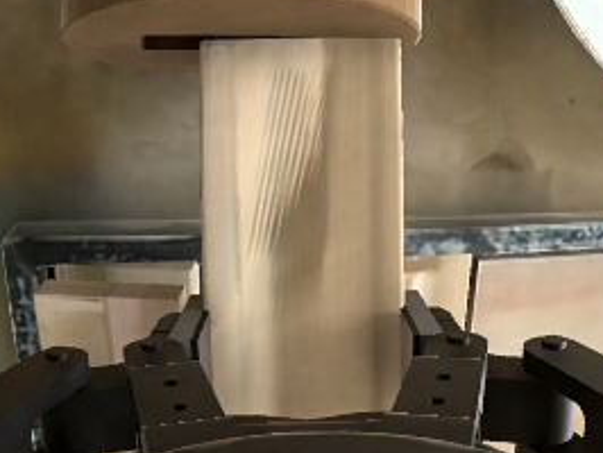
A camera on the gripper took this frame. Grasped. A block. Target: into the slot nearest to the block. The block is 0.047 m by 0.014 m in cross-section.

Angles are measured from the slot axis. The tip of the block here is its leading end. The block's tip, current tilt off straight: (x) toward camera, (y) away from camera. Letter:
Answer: x
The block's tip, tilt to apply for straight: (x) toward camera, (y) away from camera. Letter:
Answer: y
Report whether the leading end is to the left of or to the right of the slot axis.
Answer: Right
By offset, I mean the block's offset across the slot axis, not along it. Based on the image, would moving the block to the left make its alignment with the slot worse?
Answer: No
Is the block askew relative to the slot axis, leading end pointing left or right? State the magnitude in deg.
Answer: 0.2° left
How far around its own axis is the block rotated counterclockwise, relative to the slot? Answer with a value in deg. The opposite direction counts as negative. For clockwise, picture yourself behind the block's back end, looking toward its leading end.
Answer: 10.0
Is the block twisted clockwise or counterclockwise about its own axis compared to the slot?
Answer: Counterclockwise
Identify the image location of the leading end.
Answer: [300, 43]
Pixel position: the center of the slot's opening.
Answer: [241, 43]
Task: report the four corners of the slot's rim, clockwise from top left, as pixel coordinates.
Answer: [137, 35], [347, 38], [334, 52], [142, 50]
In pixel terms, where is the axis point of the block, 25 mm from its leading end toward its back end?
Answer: [301, 146]
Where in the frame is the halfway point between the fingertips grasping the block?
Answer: [304, 335]
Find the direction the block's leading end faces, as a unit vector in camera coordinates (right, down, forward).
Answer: [-0.02, -1.00, -0.01]
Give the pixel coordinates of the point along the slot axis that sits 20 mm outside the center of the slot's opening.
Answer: [240, 125]
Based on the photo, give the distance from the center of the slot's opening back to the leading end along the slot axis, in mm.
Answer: 0.2
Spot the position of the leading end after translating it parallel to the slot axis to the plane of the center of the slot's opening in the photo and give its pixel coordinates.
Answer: [300, 42]
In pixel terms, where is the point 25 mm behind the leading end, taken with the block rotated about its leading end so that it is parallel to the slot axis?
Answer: [301, 146]
